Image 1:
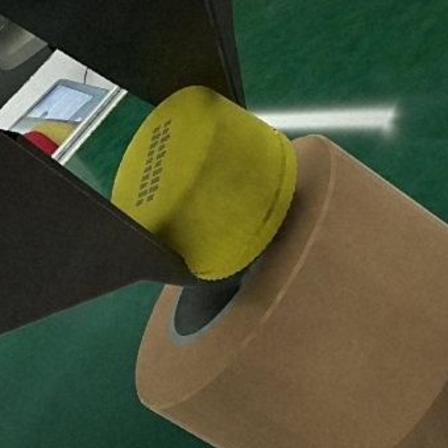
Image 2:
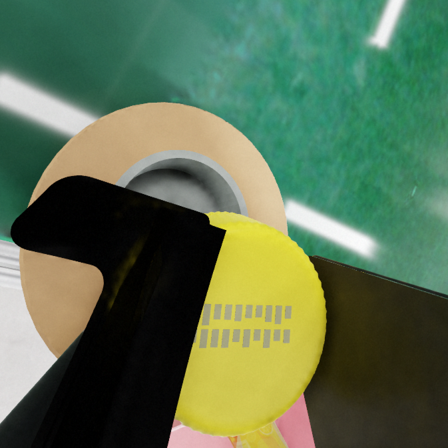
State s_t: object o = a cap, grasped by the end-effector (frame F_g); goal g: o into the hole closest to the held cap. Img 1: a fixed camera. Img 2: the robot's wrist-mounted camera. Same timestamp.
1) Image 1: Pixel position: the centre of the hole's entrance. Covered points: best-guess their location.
[220, 266]

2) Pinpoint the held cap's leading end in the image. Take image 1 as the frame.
[233, 203]

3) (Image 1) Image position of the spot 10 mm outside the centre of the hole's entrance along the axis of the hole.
[182, 241]

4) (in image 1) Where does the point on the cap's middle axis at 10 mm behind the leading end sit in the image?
[194, 182]

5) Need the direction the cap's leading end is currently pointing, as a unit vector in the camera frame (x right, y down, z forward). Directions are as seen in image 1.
[0.82, 0.35, 0.45]

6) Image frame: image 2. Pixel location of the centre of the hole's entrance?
[184, 224]

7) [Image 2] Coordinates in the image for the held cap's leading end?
[217, 286]

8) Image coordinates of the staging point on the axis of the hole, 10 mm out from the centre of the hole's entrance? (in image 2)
[200, 220]

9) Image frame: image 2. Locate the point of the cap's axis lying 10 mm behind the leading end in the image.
[229, 303]

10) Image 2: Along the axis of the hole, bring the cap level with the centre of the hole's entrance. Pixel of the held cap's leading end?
[203, 284]

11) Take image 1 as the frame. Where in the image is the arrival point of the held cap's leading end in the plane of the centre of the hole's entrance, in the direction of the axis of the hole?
[264, 224]

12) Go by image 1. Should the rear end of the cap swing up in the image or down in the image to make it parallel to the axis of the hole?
up

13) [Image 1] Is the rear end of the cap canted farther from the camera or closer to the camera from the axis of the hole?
closer

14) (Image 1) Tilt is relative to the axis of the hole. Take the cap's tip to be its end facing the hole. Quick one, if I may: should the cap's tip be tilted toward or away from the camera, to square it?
Toward

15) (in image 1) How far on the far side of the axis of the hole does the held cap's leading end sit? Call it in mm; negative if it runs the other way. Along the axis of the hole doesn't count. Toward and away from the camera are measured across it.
-8.0
